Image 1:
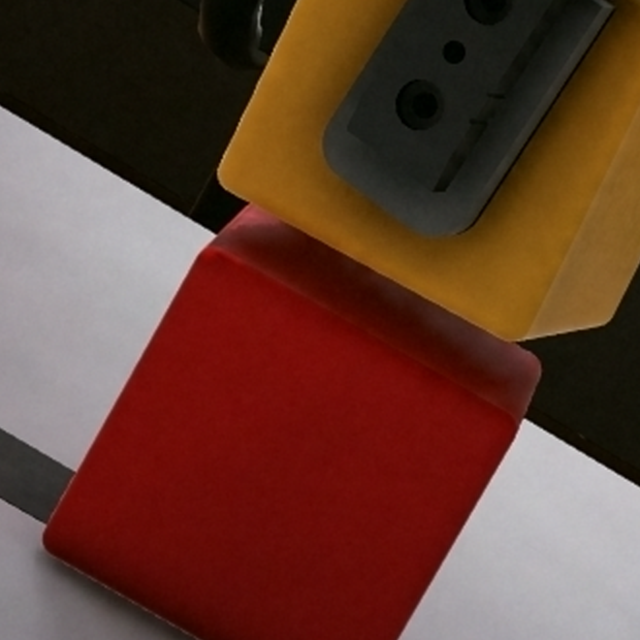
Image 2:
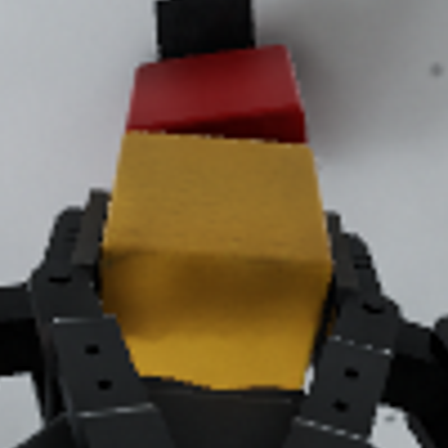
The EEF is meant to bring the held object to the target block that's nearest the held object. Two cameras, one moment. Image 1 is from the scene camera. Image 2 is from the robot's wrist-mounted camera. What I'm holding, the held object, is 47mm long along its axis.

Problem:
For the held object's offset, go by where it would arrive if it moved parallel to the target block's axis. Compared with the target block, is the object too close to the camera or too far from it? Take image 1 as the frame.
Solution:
Too far
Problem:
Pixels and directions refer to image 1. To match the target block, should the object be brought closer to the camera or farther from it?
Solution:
Closer
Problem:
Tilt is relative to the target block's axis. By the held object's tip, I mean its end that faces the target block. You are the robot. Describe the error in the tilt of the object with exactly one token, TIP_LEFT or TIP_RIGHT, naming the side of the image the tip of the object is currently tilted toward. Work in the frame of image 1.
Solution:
TIP_RIGHT
